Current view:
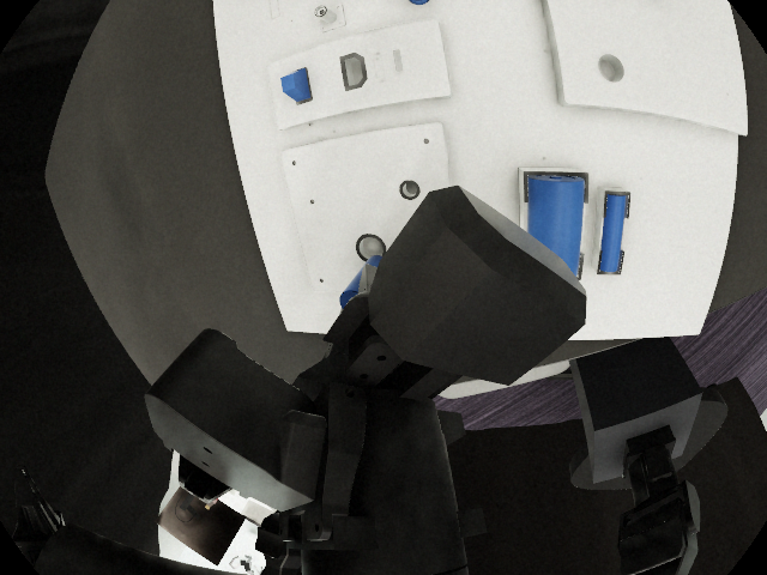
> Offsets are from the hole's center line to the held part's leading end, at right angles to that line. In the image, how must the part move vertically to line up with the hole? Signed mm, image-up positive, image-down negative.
+10 mm
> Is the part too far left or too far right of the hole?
right
